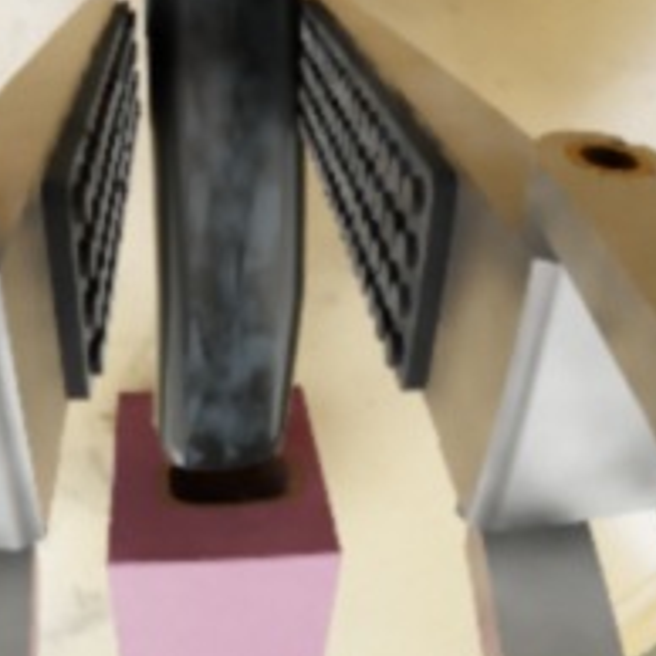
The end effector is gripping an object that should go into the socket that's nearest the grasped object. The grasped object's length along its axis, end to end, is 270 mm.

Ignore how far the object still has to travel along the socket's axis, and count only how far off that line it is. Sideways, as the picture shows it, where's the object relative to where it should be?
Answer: Too far left
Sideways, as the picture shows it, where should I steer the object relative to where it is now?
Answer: Further right
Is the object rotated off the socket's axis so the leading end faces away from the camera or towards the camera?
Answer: away
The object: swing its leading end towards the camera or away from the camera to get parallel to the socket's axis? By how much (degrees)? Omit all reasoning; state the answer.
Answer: towards, 2°
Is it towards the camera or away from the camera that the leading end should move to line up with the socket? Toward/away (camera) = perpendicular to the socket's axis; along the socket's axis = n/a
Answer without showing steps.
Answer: away
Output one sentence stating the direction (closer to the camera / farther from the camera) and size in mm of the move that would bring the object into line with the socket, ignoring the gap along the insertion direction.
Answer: Move it 4 mm farther from the camera.
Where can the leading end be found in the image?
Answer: (220, 455)
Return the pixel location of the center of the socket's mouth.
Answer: (230, 478)
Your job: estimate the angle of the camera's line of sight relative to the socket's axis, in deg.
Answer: 47°
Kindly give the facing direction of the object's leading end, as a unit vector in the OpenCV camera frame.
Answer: [0.04, 0.88, 0.47]
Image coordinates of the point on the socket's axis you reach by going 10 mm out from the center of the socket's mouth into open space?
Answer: (231, 443)
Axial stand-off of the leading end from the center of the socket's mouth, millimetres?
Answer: 10 mm
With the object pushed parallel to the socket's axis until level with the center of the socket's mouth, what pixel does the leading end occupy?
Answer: (220, 491)
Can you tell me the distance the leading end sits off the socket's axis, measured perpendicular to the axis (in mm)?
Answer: 5 mm
